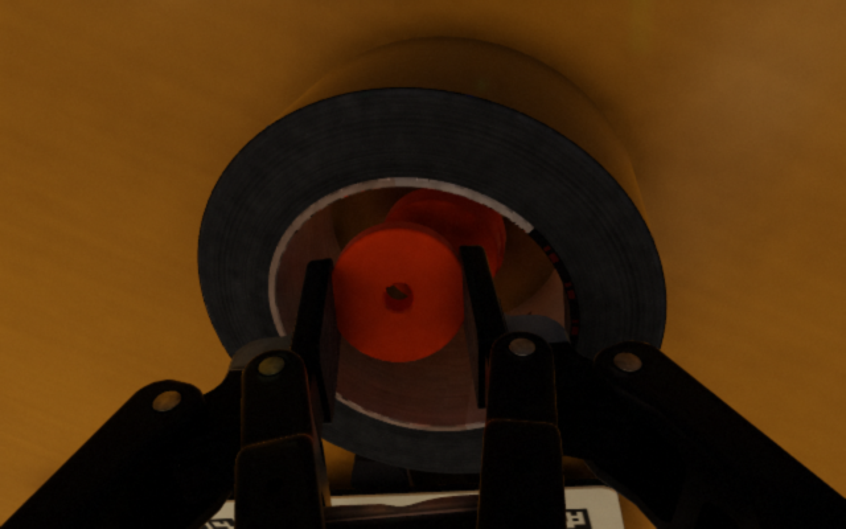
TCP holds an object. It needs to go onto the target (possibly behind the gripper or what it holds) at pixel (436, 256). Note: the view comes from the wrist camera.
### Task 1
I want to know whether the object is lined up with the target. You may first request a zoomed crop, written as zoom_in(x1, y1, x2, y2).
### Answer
zoom_in(260, 90, 560, 390)
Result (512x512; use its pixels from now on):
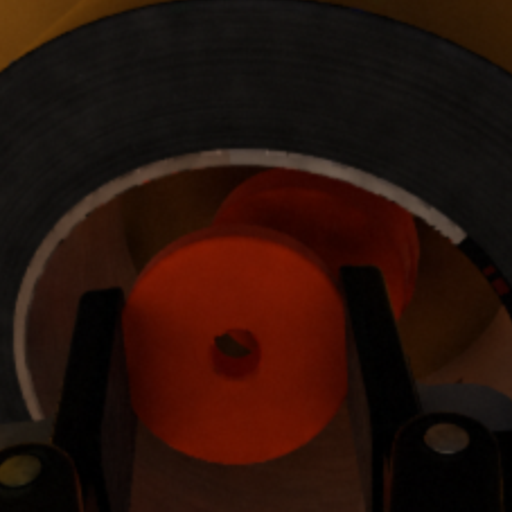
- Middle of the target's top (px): [299, 284]
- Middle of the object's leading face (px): [236, 334]
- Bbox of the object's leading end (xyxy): [122, 223, 349, 439]
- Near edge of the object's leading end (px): [266, 226]
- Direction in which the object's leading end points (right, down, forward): [-0.03, -0.27, 0.96]
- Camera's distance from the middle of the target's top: 17.0 cm
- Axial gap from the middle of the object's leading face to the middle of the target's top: 0.0164 m
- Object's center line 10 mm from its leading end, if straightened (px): [223, 372]
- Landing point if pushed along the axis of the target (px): [256, 280]
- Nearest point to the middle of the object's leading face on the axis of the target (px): [283, 339]

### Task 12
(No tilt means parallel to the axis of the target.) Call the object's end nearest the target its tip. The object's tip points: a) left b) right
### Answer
a

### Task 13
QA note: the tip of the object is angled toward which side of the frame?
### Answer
Left

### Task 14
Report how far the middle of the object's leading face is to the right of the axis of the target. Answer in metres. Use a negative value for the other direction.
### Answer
-0.0072

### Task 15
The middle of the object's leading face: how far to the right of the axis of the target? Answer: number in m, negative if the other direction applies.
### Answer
-0.0072

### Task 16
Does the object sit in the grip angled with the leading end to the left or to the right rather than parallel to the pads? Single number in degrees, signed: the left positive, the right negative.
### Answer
0

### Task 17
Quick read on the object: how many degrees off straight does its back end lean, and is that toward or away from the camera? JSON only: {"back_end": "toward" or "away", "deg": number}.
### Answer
{"back_end": "toward", "deg": 20}

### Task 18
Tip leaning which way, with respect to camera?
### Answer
Away from the camera.
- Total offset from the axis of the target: 0.0075 m
